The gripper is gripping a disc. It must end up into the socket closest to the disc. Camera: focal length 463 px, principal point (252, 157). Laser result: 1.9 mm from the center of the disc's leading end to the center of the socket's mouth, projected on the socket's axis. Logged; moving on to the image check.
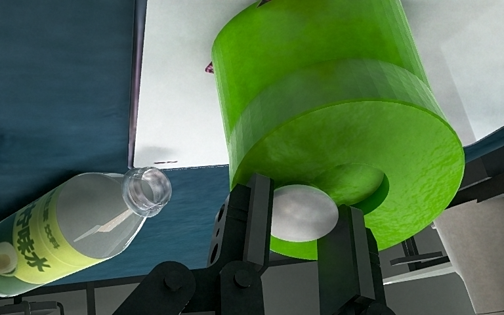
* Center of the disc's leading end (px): (297, 198)
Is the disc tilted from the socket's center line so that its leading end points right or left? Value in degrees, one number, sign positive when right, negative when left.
8
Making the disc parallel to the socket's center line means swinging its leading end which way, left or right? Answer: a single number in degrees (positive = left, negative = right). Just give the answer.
8
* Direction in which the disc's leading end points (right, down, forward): [0.07, -0.68, 0.73]
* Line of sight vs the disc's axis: 48 degrees
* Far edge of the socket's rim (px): (351, 219)
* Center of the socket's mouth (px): (346, 193)
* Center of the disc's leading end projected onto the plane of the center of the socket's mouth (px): (296, 195)
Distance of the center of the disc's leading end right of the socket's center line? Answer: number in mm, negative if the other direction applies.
-17.9
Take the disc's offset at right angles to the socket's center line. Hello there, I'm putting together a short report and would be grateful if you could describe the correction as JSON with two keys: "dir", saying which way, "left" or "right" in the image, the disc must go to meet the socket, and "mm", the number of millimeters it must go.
{"dir": "right", "mm": 17.9}
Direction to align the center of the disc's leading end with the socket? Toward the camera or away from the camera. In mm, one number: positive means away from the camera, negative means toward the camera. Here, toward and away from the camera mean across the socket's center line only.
5.4
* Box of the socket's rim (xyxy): [304, 162, 389, 221]
